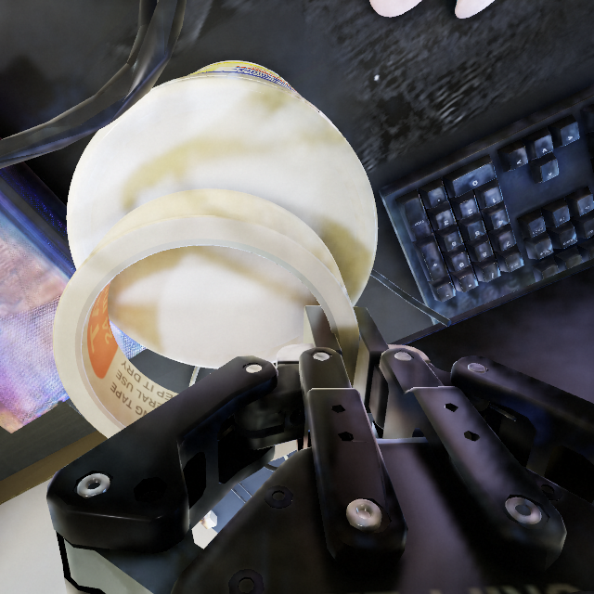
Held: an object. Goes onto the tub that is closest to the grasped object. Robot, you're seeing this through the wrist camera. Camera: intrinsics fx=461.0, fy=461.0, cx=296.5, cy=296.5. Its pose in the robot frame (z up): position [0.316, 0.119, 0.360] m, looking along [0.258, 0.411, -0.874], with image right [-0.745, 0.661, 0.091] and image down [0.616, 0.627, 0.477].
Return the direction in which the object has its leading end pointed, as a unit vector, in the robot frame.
[-0.01, 0.01, -1.00]

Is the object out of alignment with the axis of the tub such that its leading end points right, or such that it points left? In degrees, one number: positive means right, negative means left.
1

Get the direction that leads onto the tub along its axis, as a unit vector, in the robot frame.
[0.00, 0.00, -1.00]

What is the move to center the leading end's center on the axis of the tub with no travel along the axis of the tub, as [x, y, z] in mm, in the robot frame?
[-21.7, -16.3, 0.0]

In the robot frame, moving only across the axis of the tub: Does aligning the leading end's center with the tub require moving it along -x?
Yes

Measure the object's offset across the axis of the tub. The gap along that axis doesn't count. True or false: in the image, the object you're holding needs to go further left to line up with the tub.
False

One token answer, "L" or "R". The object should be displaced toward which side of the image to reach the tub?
R

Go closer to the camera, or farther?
Closer.

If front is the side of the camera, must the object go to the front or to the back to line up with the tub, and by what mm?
To the front, 27 mm.

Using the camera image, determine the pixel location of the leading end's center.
[218, 317]

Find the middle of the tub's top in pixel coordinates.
[228, 248]

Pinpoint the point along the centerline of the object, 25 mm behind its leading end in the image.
[212, 357]

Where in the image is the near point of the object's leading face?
[232, 189]

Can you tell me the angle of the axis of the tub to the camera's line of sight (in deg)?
23°

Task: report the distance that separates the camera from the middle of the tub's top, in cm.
16.4 cm

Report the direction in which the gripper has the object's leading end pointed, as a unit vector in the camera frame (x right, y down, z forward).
[-0.08, -0.48, 0.88]

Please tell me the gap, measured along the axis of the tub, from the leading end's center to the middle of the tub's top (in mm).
2 mm

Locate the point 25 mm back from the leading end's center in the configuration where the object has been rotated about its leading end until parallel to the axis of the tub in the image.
[213, 357]
